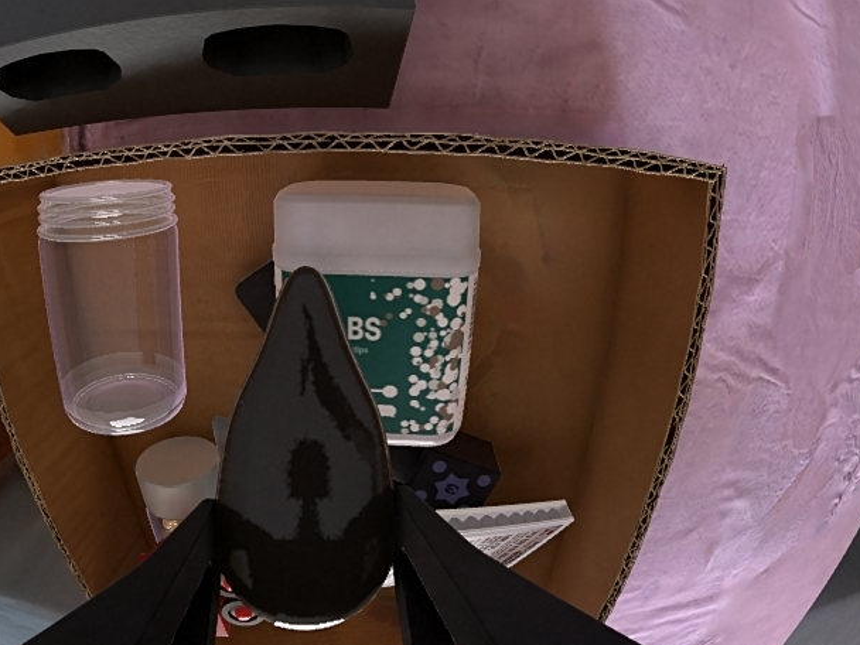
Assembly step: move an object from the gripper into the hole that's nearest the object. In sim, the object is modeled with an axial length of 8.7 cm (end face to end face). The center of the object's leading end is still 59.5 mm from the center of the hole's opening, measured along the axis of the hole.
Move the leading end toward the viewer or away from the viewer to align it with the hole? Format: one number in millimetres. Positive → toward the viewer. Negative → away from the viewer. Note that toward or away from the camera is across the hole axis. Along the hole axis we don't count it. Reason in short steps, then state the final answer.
Leading end at (306, 267), hole at (277, 51)
Gap along the axis ≈ 59.5 mm
Pushed straight in, it lands at (303, 68)
Its miss has a component of 17.5 px away from the viewer
Scale that way ≈ 2.09 px/mm
Offset = 17.5 / 2.09 = 8.4 mm
=> 8.4
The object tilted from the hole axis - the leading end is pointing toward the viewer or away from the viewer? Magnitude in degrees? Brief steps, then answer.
If it were straight, the object would be seen about 76° from end-on
It's seen about 69° from end-on
Its tail end leans 76 - 69 = 7° toward the viewer, so its leading end points away from the viewer
=> 7° away
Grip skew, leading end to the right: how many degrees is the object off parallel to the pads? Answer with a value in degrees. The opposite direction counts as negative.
1
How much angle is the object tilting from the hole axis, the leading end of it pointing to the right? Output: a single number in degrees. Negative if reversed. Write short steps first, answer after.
Leading end at (306, 267)
50 mm back along its center line: (305, 476)
If it were straight, that would be at (309, 473)
The difference has a component of 4.2 px to the left
At about 4.28 px/mm, that's 4.2 / 4.28 = 1.0 mm
Its tail end leans asin(1.0 / 50) = 1° that way, so its leading end points to the right
=> 1
